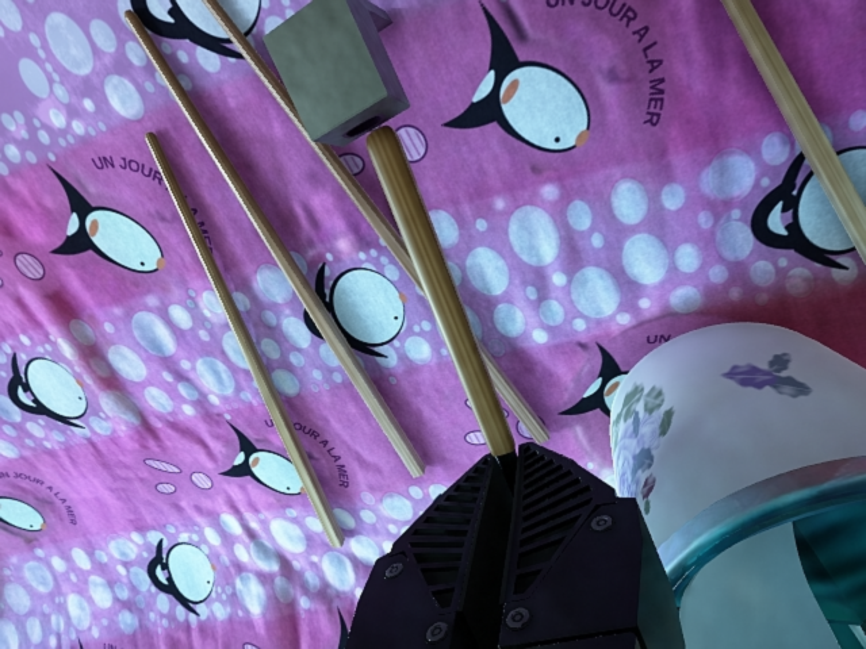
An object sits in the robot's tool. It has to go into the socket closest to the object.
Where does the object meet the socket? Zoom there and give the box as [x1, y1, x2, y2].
[310, 70, 450, 210]
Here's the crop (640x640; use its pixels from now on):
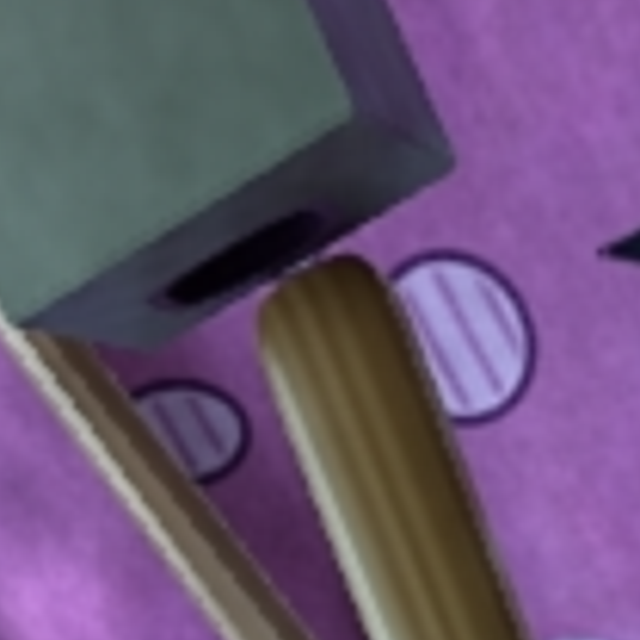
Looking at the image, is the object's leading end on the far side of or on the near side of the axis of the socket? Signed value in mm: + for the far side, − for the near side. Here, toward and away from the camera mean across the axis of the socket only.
5
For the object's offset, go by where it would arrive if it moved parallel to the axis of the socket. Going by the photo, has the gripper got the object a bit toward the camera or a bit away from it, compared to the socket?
A bit away from the camera, 5 mm.
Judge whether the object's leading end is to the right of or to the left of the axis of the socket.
right
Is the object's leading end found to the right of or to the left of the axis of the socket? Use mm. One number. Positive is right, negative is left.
3
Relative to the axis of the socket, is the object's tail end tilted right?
no
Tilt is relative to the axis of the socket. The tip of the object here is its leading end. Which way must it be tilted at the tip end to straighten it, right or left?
left
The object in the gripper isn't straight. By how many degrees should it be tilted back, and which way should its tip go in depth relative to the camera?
8°, tip toward the camera
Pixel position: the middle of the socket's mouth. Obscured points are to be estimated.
(247, 258)
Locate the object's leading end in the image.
(312, 279)
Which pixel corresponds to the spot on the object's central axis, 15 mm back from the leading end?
(392, 484)
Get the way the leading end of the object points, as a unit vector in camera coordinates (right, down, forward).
[-0.37, -0.93, 0.00]
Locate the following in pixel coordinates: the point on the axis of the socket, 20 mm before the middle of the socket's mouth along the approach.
(377, 543)
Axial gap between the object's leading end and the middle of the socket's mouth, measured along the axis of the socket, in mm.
2 mm
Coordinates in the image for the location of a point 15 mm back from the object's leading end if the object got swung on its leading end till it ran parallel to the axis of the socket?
(405, 486)
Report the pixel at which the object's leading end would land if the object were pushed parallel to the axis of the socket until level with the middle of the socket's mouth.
(301, 255)
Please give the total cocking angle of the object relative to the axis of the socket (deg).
8
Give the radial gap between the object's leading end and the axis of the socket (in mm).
6
